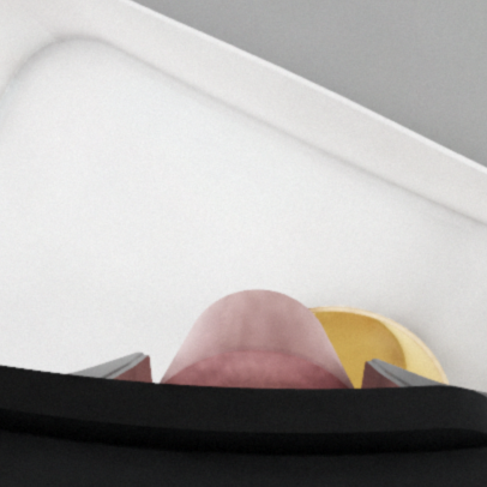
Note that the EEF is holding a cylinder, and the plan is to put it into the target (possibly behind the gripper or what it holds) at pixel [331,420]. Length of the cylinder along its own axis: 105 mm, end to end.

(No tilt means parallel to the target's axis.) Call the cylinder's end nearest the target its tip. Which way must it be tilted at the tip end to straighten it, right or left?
right
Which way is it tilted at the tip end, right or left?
left
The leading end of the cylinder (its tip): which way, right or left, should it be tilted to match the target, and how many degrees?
Right, 7°
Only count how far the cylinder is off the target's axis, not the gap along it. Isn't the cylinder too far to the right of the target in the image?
No
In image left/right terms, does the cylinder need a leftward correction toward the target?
No
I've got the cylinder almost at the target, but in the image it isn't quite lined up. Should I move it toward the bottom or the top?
bottom
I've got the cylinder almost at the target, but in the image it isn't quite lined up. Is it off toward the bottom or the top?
top
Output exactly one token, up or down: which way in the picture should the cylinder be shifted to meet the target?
down
